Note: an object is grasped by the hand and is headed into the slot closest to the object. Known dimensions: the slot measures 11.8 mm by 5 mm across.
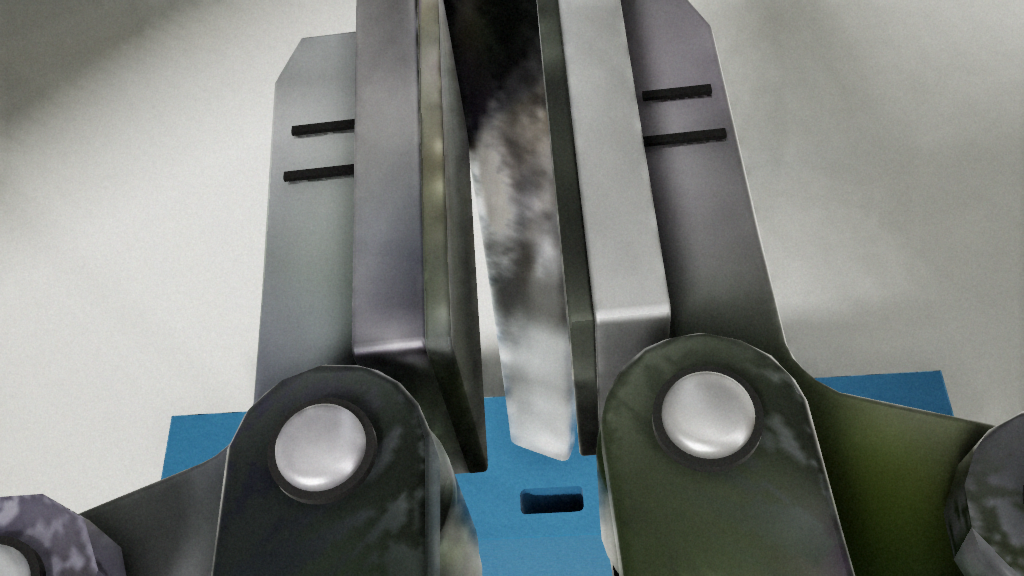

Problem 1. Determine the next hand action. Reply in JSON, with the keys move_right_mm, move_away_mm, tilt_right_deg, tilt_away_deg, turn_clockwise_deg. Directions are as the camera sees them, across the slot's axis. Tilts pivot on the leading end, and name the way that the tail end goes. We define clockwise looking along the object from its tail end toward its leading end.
{"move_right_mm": 0.1, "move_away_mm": 0.4, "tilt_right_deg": -1, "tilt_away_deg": -1, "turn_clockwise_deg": -24}
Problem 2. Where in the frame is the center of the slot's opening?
(551, 499)
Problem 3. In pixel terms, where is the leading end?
(542, 443)
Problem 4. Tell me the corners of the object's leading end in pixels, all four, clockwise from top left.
(518, 422), (576, 443), (567, 464), (509, 443)
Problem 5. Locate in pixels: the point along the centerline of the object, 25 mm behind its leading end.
(535, 372)
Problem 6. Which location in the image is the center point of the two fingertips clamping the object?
(498, 44)
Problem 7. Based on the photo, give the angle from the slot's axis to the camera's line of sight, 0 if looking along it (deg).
20
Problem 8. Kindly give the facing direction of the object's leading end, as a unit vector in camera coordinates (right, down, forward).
[0.07, 0.54, 0.84]
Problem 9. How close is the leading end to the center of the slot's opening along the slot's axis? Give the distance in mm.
28 mm
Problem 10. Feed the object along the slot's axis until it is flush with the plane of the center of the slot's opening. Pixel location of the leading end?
(551, 502)
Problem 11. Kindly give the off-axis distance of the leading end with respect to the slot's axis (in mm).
0
